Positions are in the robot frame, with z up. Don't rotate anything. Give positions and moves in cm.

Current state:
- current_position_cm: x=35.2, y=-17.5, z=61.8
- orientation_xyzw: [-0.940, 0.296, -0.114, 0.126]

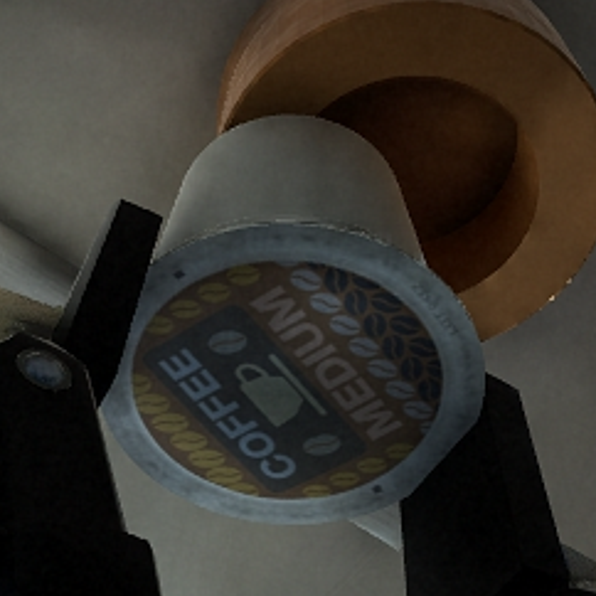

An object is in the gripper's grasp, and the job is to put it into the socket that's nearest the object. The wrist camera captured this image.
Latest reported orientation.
[-0.940, 0.296, -0.114, 0.126]
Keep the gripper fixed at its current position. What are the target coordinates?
x=35.2, y=-17.5, z=61.8
